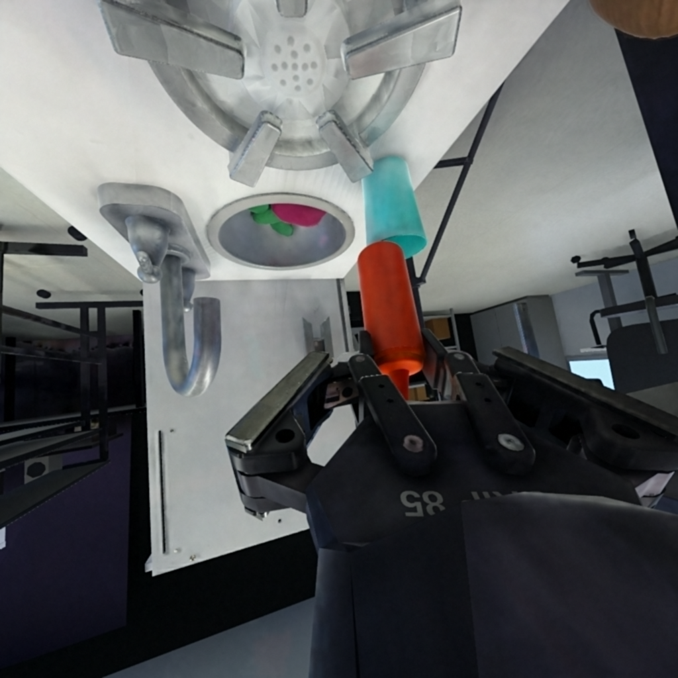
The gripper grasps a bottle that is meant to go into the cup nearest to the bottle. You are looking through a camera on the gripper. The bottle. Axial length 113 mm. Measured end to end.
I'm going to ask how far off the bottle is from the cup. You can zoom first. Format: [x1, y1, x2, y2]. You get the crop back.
[220, 120, 500, 400]
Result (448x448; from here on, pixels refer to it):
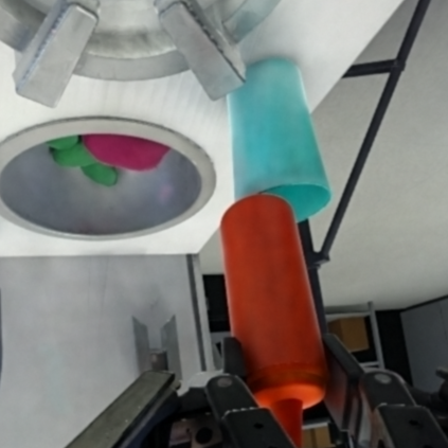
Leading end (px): (256, 222)
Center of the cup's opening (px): (282, 208)
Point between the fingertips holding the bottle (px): (276, 356)
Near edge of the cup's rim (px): (280, 186)
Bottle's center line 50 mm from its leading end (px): (270, 308)
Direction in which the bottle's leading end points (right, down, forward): [-0.04, -0.88, 0.48]
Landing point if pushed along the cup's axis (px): (253, 203)
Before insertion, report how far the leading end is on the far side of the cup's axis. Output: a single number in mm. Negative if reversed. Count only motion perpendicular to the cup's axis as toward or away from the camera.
-13.1
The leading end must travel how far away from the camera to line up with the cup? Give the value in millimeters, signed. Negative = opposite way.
13.1
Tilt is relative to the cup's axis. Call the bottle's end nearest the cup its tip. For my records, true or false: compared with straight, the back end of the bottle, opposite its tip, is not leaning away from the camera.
True
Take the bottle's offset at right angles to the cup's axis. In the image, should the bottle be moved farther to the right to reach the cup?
Yes
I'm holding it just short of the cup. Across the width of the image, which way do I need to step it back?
To the right.
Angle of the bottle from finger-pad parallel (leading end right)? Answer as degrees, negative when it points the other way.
-2
